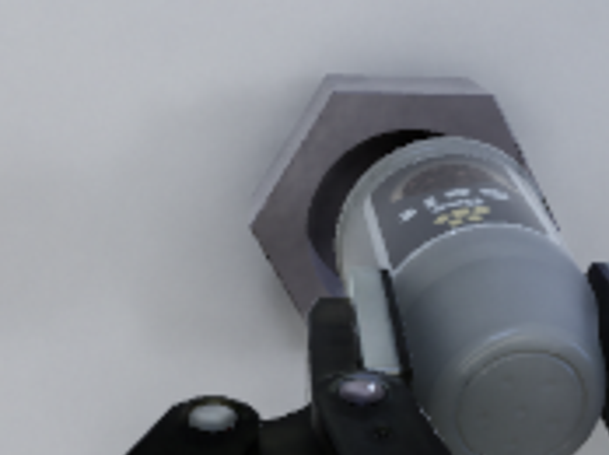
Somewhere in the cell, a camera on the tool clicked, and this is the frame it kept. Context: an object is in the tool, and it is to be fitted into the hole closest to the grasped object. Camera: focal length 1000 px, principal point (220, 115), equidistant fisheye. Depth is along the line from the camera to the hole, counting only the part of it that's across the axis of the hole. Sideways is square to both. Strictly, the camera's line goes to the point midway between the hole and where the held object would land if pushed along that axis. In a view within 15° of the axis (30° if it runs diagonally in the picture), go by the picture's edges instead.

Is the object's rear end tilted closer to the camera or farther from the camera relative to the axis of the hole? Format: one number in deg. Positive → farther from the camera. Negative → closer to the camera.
4
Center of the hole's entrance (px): (408, 230)

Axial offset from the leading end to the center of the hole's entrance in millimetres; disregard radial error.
Hard to tell at this size: probably 25 to 50 mm. A closer look would help.
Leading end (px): (441, 239)
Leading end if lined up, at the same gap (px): (428, 273)
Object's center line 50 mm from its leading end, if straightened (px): (491, 327)

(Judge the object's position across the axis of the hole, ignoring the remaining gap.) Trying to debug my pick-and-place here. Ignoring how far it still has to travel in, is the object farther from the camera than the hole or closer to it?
Closer

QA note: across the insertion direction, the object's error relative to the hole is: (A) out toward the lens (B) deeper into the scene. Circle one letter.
A
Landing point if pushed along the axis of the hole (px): (418, 199)

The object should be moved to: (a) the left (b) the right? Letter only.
a

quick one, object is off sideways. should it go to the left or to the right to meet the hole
to the left
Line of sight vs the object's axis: 23°
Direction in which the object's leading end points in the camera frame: [0.04, -0.23, 0.97]
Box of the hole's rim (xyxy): [306, 129, 507, 325]
